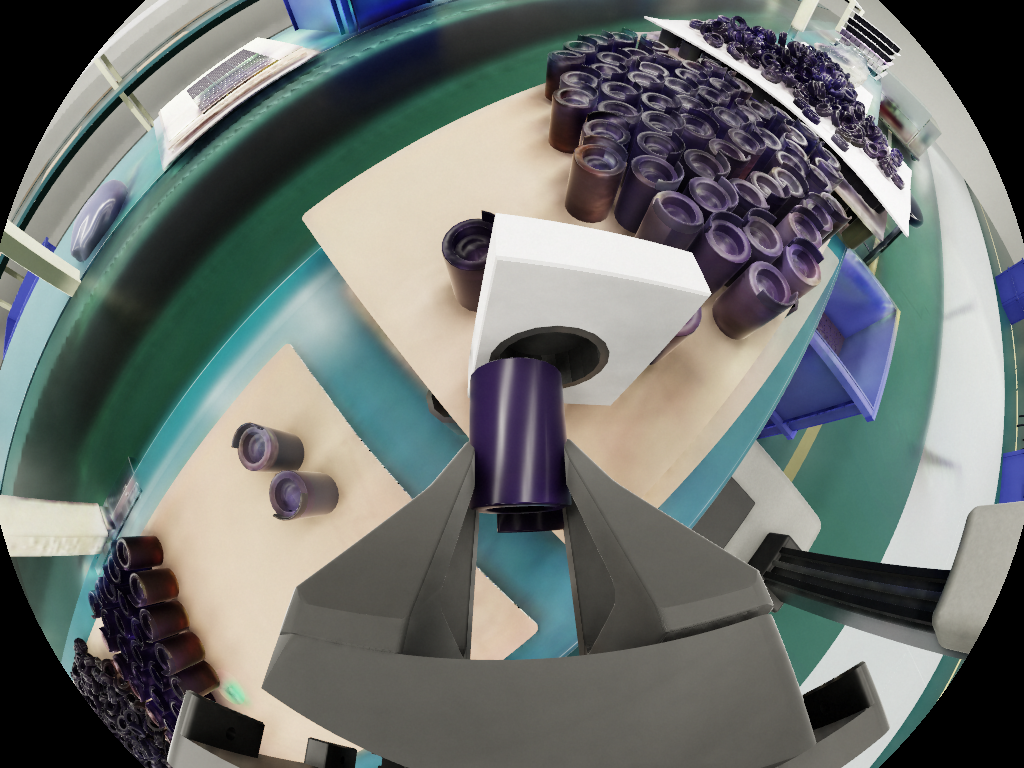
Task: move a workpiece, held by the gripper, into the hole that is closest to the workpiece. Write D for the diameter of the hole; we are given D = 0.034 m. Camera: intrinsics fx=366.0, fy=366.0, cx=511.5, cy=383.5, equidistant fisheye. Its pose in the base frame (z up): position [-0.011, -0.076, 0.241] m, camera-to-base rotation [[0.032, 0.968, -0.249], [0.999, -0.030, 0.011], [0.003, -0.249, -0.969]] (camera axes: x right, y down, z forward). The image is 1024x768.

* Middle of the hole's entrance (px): [549, 362]
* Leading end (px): [515, 378]
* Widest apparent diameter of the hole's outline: 103 px
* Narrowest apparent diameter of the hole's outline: 54 px
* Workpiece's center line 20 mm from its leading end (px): [517, 436]
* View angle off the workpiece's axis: 64.1 degrees
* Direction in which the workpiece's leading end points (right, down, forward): [-0.03, -0.91, 0.42]
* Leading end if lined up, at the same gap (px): [550, 372]
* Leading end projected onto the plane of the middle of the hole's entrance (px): [515, 368]
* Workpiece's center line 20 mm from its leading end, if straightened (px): [518, 434]
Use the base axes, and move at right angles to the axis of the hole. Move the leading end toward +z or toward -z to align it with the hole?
+z
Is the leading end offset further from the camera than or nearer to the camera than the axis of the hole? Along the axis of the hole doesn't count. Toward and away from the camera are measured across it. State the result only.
Further
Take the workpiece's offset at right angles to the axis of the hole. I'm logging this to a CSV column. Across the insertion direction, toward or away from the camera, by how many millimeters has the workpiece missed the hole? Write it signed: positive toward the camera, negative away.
-2.3
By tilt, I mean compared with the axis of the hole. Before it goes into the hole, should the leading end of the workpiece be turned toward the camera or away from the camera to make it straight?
away
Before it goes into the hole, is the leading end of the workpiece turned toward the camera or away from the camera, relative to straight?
toward
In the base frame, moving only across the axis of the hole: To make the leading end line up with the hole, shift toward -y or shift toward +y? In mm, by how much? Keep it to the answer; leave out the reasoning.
11.4 mm +y
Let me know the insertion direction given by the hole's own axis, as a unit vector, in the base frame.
[-0.97, 0.00, -0.24]
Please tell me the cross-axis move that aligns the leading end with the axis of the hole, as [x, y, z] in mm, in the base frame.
[-0.8, 11.4, 3.2]
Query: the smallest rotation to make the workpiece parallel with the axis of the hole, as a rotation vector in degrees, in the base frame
[0, -3, 0]
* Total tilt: 3.3 degrees
